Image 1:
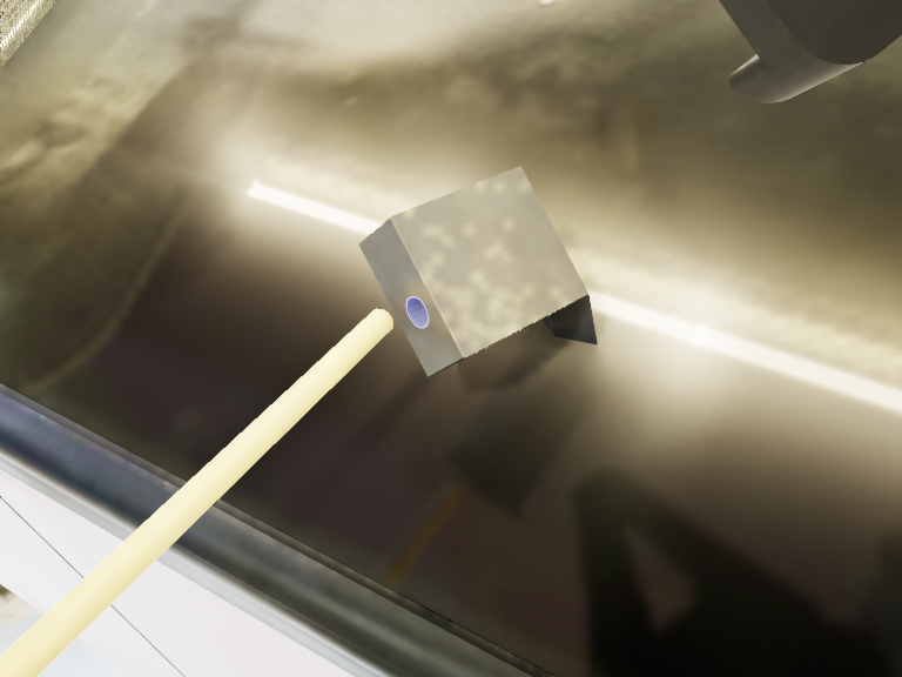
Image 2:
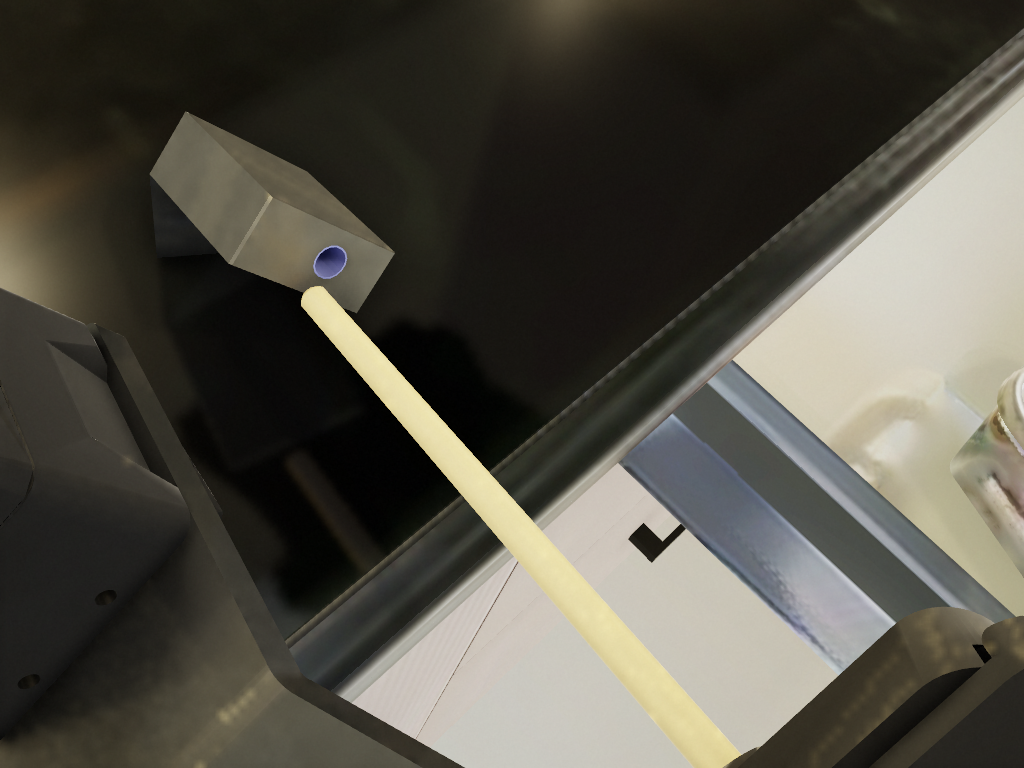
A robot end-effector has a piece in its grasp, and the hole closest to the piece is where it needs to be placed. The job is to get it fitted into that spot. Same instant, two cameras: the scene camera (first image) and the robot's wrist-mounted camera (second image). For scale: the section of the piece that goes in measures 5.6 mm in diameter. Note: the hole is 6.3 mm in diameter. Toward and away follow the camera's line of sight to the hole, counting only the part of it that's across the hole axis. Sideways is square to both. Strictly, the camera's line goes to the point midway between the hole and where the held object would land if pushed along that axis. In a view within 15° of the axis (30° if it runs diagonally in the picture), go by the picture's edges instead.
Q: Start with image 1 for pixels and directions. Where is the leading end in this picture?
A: [386, 315]
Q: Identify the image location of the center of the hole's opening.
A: [417, 312]
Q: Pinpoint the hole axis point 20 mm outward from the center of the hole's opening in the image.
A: [339, 348]
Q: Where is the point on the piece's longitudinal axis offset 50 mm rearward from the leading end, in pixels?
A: [208, 485]
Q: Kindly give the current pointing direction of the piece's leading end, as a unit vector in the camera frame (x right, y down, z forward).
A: [0.63, -0.63, 0.45]
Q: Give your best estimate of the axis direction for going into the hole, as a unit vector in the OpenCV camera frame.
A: [0.73, -0.36, 0.59]
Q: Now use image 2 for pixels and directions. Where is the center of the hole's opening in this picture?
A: [330, 262]
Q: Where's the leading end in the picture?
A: [309, 293]
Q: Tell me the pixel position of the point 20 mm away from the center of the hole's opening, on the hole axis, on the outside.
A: [383, 315]
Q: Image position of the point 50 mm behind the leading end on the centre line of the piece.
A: [478, 487]
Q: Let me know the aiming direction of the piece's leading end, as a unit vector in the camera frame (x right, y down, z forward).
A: [-0.64, -0.69, 0.34]
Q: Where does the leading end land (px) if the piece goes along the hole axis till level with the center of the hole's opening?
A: [302, 286]
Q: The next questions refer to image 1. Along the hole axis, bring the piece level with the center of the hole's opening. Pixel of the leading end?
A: [396, 311]
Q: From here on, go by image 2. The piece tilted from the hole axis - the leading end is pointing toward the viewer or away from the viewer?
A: Toward
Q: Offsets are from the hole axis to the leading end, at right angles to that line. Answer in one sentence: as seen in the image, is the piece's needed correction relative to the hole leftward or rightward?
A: Its needed correction is rightward.
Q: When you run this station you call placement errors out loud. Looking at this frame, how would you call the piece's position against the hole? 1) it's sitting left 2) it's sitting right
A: 1
